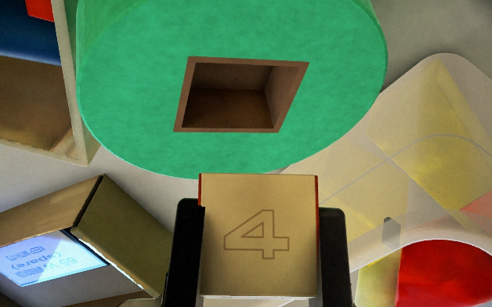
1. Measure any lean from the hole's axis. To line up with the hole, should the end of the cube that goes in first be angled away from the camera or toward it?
away
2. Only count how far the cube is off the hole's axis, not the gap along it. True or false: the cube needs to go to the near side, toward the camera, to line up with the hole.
False
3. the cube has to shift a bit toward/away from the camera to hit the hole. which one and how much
away, 8.1 mm
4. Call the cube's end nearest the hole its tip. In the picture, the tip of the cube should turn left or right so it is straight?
left
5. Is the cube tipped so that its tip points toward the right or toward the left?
Its tip points toward the right.
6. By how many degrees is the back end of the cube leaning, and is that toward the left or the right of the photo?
12°, toward the left.
